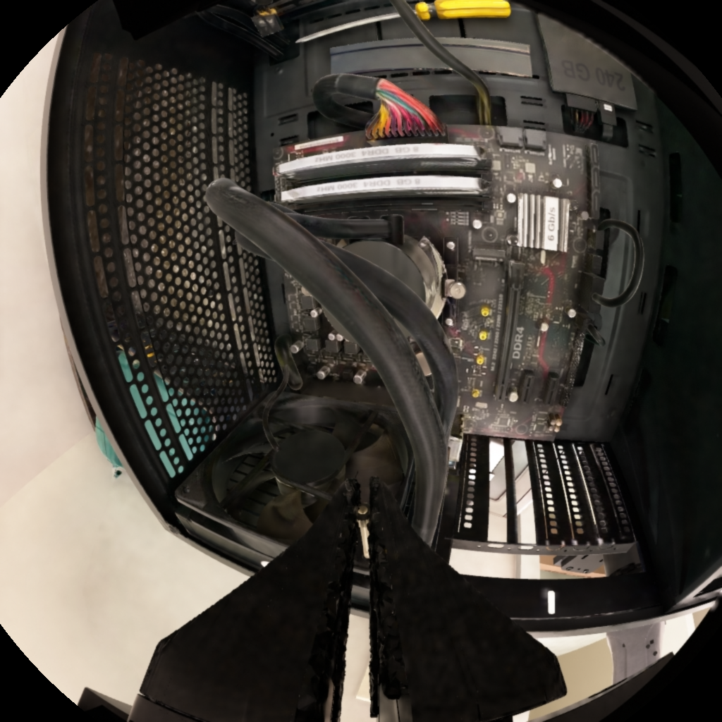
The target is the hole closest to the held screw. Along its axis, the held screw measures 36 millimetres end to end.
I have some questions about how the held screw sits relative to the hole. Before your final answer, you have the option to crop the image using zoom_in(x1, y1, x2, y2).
zoom_in(310, 480, 410, 580)
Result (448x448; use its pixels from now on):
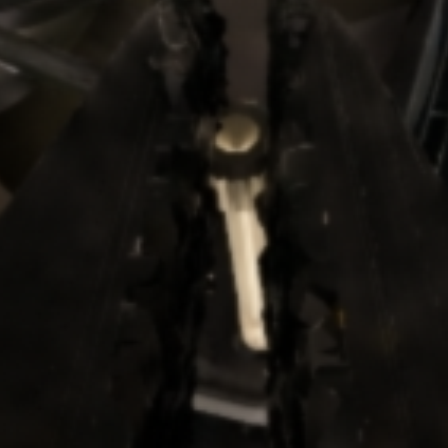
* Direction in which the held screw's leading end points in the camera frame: [0.07, 0.88, 0.48]
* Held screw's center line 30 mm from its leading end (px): [240, 174]
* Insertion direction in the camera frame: [0.05, 0.90, 0.43]
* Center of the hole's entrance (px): [257, 341]
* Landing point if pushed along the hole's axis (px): [262, 345]
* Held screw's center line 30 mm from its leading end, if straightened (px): [248, 157]

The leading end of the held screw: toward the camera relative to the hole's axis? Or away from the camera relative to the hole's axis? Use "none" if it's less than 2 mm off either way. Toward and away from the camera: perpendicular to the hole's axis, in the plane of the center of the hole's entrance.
none

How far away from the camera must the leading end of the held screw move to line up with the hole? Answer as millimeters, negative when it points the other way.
0
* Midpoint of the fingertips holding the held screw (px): [242, 57]
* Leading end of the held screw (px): [261, 335]

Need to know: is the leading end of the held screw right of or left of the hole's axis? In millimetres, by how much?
0 mm

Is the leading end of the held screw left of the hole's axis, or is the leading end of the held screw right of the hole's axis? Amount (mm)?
0 mm

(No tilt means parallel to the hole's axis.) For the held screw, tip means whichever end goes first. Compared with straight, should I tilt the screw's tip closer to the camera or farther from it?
Closer to the camera.
